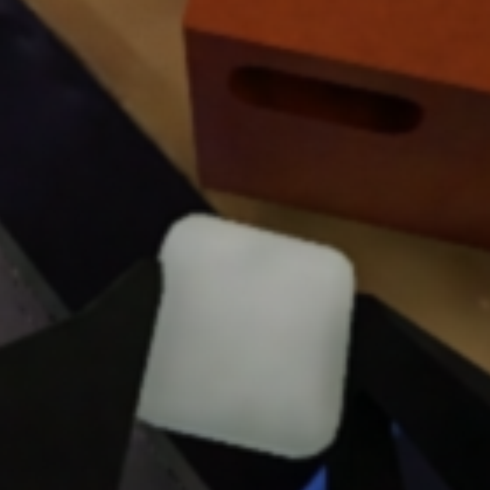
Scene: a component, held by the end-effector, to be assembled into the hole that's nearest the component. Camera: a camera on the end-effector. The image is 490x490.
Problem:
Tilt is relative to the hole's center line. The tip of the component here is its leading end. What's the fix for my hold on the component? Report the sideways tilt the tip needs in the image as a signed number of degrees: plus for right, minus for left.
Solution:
2°

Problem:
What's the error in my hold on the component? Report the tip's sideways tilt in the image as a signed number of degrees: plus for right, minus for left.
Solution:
-2°

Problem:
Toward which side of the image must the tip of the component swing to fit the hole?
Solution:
Right

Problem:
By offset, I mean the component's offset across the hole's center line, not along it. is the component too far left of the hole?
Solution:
yes

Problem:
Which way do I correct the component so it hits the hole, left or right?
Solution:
right

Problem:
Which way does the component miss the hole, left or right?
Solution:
left

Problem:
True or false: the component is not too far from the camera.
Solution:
False

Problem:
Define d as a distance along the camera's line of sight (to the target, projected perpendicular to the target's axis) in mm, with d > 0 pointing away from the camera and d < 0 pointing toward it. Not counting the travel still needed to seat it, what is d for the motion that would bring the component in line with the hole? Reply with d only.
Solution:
-3.5

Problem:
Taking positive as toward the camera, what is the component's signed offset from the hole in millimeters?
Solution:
-3.5 mm

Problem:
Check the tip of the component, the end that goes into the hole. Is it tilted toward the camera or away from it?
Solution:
Away from it

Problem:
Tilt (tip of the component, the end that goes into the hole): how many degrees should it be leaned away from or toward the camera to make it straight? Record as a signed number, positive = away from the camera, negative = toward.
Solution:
-11°

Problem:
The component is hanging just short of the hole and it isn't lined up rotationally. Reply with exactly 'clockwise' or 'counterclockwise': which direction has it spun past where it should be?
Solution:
clockwise

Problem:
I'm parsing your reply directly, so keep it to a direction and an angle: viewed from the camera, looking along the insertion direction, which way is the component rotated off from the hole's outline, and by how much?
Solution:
clockwise 9°
